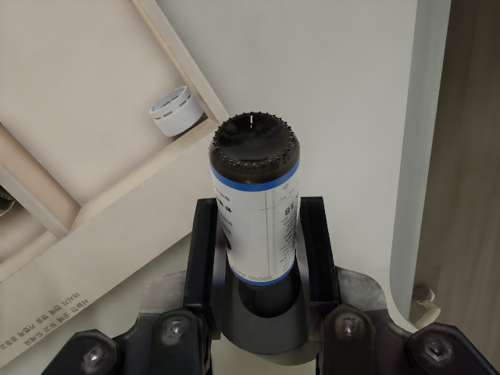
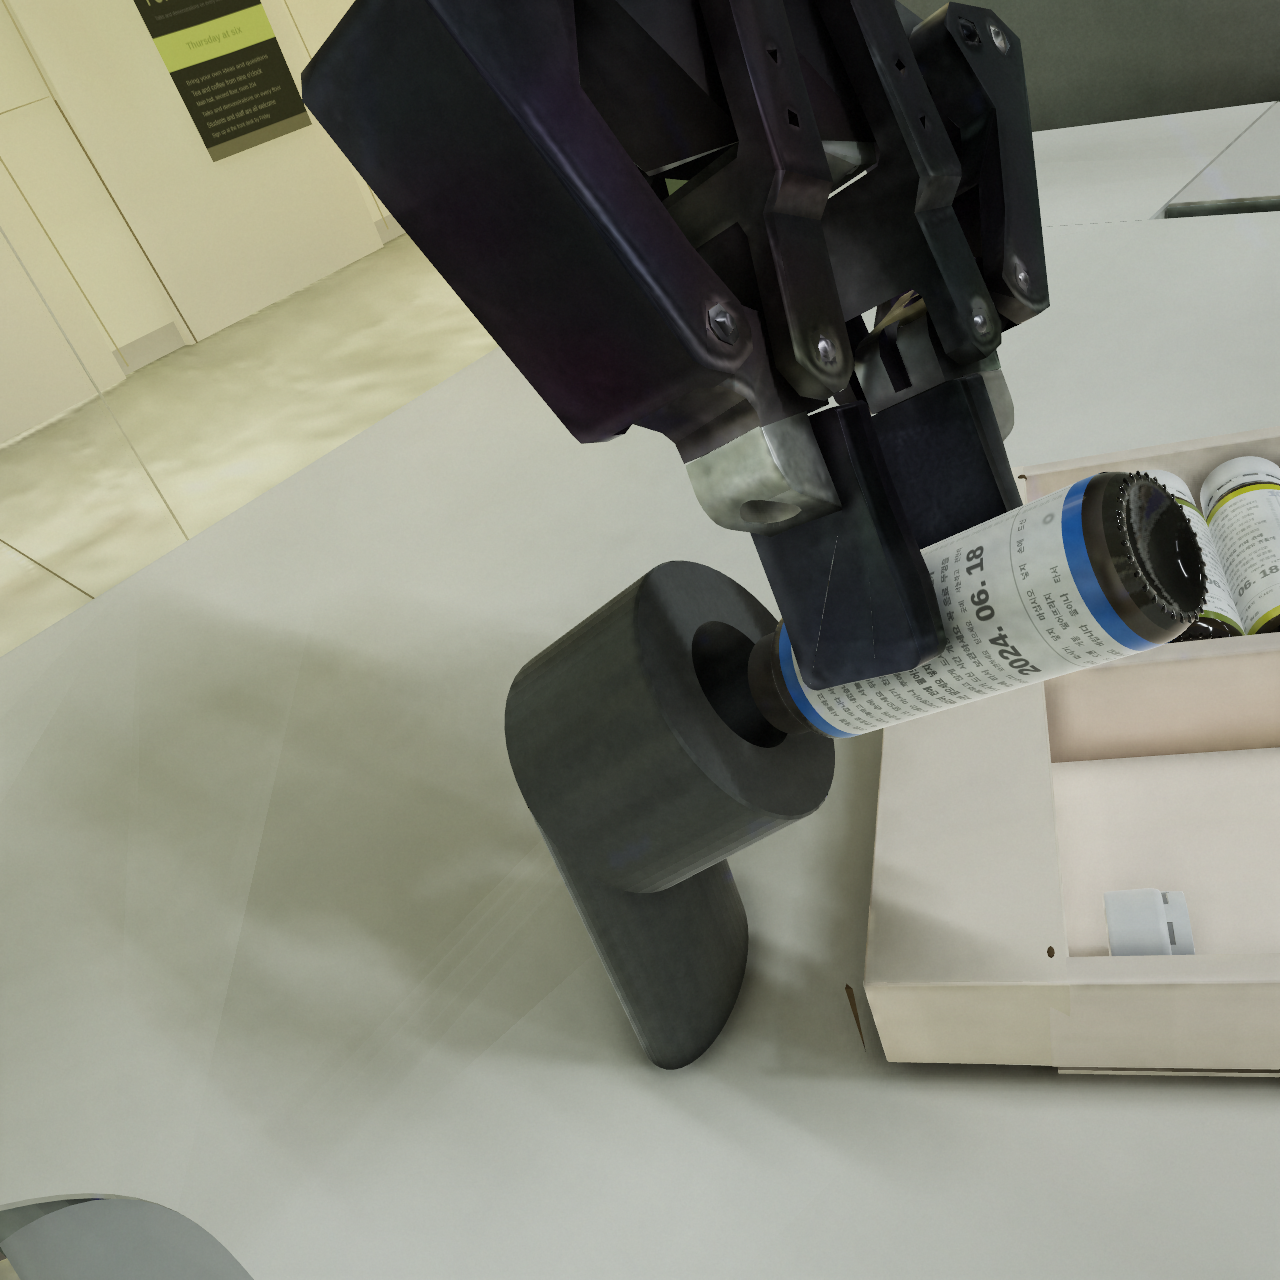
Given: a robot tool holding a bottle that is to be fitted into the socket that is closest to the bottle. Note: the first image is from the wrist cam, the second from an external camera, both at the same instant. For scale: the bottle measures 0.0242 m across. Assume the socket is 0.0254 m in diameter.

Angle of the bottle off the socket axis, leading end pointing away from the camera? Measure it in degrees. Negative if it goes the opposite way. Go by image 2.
15

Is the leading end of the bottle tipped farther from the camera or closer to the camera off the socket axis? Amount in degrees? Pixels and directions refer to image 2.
farther, 15°

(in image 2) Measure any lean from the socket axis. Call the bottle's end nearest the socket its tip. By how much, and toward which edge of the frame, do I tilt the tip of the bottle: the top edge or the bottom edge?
8° toward the bottom edge

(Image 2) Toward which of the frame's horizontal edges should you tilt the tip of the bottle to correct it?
Toward the bottom edge

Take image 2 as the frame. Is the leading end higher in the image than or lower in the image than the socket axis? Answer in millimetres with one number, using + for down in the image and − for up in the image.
4.1

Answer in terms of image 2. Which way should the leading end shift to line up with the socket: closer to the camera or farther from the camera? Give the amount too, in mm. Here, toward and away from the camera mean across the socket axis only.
closer, 0.2 mm
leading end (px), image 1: (262, 269)
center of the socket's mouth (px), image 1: (268, 284)
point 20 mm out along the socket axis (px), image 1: (254, 269)
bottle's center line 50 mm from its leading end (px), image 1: (256, 187)
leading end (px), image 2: (786, 683)
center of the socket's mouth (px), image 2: (742, 683)
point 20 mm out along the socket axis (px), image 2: (828, 628)
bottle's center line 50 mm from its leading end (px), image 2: (1031, 594)
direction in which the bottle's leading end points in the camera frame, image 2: [-0.60, 0.28, 0.75]
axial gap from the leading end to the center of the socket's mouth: 7.5 mm
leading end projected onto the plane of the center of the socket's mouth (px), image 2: (754, 702)
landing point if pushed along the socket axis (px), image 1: (267, 274)

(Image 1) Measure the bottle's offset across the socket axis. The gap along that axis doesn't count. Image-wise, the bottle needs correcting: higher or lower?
Lower

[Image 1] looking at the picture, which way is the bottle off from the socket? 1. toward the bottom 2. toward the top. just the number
2
